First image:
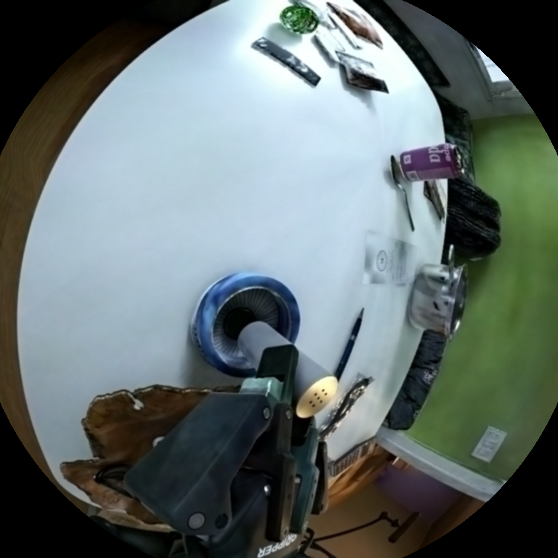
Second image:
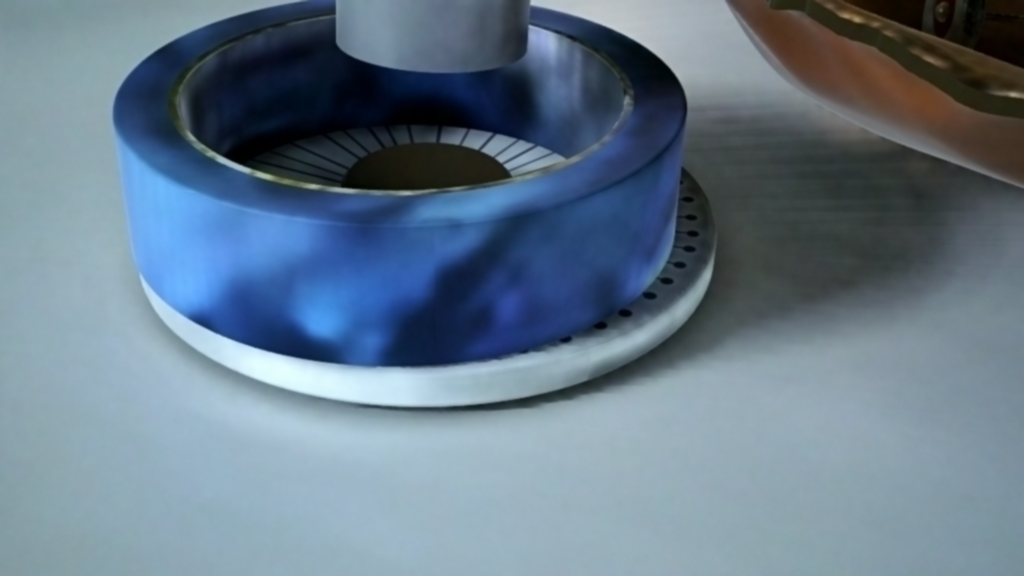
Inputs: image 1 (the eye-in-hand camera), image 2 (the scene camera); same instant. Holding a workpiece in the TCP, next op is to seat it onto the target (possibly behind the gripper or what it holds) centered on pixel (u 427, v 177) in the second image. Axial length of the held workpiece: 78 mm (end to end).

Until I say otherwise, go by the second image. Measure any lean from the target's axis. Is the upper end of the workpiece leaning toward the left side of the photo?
No
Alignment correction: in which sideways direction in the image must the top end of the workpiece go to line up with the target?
Left
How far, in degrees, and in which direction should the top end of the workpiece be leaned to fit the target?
3° to the left
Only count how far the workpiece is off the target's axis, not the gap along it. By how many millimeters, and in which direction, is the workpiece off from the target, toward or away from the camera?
4.1 mm away from the camera
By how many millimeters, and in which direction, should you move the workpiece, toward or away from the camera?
4.1 mm toward the camera
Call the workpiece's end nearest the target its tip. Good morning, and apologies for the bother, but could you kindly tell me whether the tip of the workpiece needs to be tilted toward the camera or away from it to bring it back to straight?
Away
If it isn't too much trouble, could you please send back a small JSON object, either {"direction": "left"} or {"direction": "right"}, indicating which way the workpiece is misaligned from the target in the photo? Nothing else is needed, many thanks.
{"direction": "right"}
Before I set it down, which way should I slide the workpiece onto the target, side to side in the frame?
Left
